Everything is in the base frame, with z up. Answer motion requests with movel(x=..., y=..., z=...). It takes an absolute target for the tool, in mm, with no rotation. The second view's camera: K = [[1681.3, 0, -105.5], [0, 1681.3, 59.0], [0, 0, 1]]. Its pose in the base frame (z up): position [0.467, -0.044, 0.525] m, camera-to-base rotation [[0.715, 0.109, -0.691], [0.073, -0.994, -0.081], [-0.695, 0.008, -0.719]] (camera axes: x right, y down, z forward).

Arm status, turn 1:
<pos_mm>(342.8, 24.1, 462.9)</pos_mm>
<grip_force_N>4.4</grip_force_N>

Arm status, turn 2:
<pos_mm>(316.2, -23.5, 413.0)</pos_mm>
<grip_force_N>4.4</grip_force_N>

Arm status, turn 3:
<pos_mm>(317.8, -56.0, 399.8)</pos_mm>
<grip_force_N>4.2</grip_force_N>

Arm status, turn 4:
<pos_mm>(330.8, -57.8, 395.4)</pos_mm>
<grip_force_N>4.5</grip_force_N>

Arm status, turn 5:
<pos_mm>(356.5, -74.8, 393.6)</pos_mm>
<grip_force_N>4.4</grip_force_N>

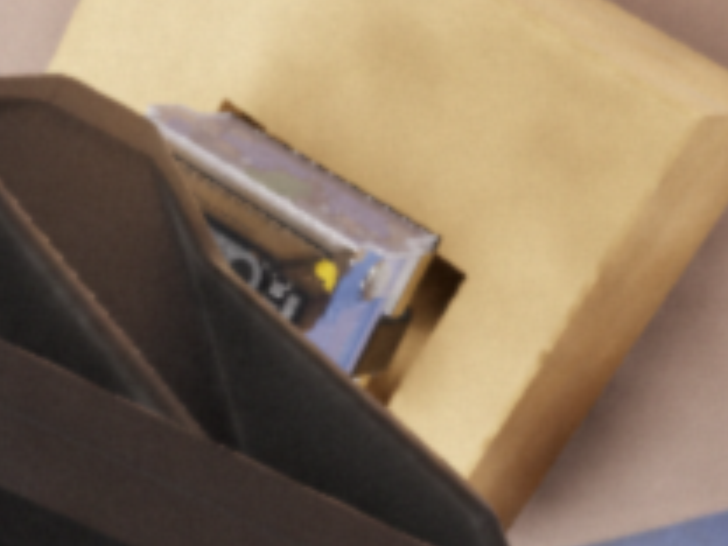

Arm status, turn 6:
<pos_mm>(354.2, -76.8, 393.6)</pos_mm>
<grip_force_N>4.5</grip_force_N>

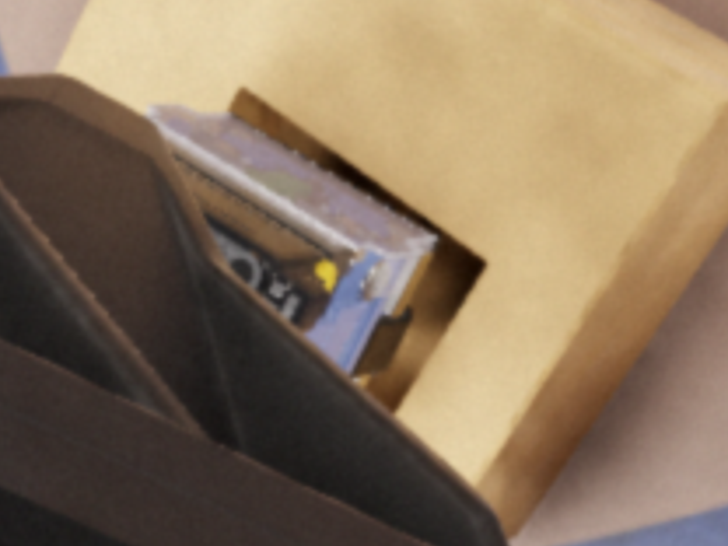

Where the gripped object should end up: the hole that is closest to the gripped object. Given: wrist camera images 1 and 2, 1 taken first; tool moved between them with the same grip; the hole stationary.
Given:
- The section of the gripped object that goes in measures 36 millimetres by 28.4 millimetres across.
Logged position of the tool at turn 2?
(316.2, -23.5, 413.0)

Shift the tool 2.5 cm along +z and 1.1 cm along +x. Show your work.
Now at (354.2, -76.8, 393.6)
Move by (11.0, 0.0, 25.0)
x: 354.2 + 11.0 = 365.2
y: -76.8 + 0.0 = -76.8
z: 393.6 + 25.0 = 418.6
So: movel(x=365.2, y=-76.8, z=418.6)

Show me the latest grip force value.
4.5 N
